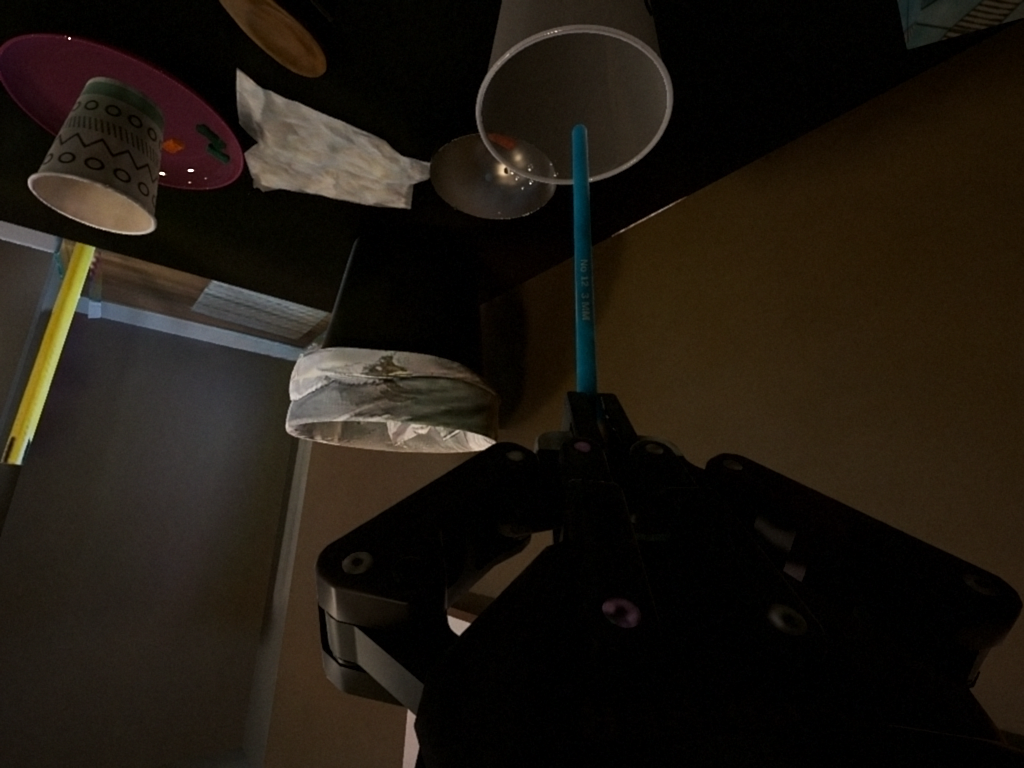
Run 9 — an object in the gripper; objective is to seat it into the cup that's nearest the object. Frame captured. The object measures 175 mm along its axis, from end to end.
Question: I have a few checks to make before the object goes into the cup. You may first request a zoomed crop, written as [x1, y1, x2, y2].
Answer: [400, 0, 740, 340]
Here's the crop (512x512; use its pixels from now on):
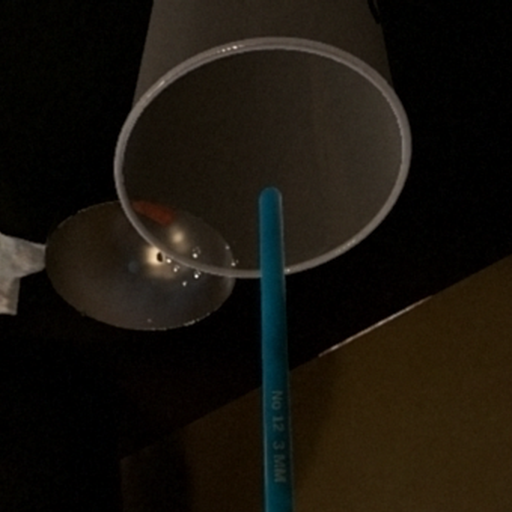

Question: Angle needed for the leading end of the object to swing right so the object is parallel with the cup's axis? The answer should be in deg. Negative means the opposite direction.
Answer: +1

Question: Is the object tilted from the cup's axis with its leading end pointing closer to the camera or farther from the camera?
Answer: farther

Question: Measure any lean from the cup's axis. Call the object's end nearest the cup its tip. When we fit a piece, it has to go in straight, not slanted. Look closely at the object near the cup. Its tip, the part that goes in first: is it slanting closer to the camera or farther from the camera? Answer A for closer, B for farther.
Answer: B

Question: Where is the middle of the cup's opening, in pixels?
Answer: [259, 182]

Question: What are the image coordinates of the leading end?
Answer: [270, 196]

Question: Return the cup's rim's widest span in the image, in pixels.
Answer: 283

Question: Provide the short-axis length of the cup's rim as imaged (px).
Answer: 221

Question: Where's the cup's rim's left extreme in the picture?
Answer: [123, 190]

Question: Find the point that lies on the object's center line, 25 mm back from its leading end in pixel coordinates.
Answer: [271, 246]

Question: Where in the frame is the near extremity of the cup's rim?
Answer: [259, 49]

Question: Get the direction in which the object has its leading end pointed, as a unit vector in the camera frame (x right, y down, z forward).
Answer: [0.05, -0.89, 0.46]

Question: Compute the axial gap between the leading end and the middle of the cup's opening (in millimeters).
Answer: 6

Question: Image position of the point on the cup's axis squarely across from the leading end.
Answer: [259, 197]

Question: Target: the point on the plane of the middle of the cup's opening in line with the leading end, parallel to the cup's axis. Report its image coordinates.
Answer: [270, 181]

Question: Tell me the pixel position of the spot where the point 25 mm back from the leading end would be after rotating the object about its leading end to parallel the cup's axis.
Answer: [269, 259]

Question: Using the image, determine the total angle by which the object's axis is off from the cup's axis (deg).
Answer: 12
